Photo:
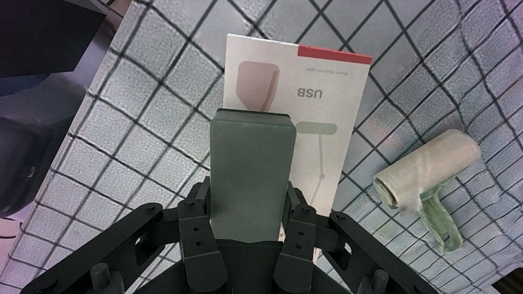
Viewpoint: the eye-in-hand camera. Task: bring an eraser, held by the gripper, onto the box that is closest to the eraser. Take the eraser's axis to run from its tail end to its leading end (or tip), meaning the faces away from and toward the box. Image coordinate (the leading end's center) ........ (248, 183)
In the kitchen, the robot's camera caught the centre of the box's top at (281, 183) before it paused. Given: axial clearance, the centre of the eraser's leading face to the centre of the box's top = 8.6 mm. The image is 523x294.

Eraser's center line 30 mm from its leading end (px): (247, 207)
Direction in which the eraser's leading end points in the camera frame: [-0.05, -0.45, 0.89]
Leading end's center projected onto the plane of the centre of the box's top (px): (247, 177)
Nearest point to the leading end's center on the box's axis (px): (283, 188)
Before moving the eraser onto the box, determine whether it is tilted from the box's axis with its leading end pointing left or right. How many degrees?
Right, 5°
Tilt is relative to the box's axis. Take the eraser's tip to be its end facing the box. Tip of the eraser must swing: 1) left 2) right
1
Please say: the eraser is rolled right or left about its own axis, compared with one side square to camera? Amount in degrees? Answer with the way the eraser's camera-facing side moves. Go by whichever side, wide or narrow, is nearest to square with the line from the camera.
Right, 3°
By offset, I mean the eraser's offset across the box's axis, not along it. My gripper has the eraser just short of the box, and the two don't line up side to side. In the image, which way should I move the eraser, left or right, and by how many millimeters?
Right, 25.4 mm
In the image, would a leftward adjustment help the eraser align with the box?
No
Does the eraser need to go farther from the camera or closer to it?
Farther from the camera, by 13.7 mm.
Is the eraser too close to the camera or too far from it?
Too close
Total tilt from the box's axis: 5°
